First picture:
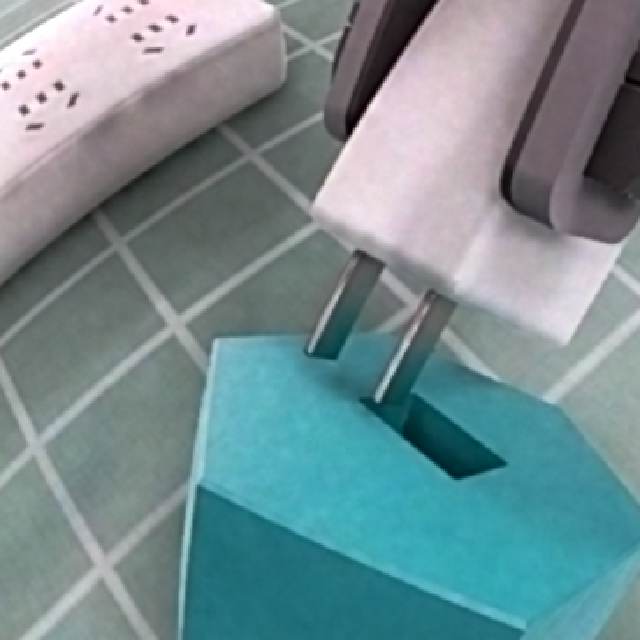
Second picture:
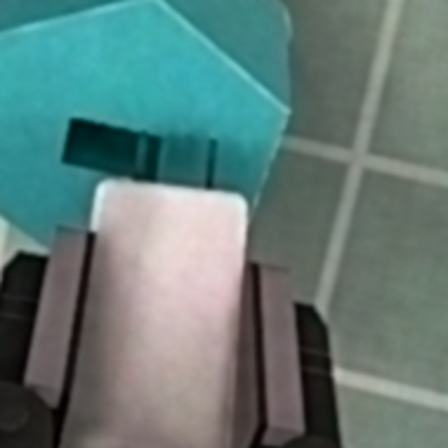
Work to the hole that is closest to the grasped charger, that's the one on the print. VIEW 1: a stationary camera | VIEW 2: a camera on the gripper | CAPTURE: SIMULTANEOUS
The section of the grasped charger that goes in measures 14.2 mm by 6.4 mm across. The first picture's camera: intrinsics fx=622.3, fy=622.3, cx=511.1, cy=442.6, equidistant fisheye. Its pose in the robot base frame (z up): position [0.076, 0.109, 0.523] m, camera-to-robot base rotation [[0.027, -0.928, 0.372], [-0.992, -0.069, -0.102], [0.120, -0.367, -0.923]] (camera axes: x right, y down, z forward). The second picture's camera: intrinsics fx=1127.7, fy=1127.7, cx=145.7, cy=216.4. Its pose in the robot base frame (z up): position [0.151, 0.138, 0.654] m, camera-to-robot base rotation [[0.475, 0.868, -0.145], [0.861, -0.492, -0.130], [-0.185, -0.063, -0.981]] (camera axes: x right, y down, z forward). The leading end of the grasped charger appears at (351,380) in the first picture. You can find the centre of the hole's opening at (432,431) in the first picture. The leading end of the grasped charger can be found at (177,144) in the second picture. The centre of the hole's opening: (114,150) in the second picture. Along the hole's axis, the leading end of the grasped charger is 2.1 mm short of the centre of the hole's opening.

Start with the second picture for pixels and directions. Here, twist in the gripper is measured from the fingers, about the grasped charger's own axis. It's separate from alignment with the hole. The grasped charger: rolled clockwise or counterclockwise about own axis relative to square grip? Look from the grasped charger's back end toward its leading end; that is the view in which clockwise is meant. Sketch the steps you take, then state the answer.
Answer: Across its leading end, its midline runs from (139,140) to (216,149)
Square in the fingers, that would run from (139,137) to (215,151)
So it's rolled about 7° counterclockwise
=> Counterclockwise
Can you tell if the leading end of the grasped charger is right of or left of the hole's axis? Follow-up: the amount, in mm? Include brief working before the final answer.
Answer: Leading end at (177,144), hole at (114,150)
Gap along the axis ≈ 2.1 mm
Pushed straight in, it lands at (178,137)
Its miss has a component of 61.5 px right
Scale that way ≈ 5.37 px/mm
Offset = 61.5 / 5.37 = 11.5 mm
=> 11.5 mm right
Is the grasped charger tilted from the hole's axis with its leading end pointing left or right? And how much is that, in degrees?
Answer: 1° right
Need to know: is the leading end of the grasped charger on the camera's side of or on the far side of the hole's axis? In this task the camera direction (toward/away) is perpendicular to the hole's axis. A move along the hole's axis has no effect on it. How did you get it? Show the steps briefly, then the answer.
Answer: The second picture: leading end at (177,144), hole at (114,150)
The first picture: leading end at (351,380), hole at (432,431)
Let g be the gap along the axis, d the offset away from the second picture's camera, and s the offset to the right in the second picture
s ≈ 11.4 mm
In the second picture it looks -3.0 mm out along the axis: 0.6 g + 0.8 d - 0.04 s = -3.0
In the first picture it looks 2.4 mm out along the axis: 0.9 g + 0.39 d + 0.21 s = 2.4
Solving: g = 2.1 mm, d = -4.7 mm
=> Camera's side
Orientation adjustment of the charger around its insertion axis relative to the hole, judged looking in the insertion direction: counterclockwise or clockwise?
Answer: clockwise
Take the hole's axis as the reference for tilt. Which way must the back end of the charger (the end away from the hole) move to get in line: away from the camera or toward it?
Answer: Toward it
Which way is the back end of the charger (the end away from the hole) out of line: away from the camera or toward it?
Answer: Away from the camera
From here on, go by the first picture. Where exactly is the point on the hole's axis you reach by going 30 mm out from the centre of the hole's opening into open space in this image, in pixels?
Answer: (520,212)
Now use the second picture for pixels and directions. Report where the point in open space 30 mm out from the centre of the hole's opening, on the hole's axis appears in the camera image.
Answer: (97,257)
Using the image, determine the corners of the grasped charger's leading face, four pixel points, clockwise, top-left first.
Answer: (140,128), (218,137), (214,159), (138,151)
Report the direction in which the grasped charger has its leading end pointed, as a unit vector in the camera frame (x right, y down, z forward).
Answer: [0.10, -0.81, 0.58]
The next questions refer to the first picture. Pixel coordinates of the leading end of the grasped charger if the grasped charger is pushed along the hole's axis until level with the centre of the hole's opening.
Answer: (346,394)
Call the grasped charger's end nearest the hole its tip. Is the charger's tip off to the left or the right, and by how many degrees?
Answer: The left, 8°
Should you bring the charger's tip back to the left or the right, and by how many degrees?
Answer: The right, 8°
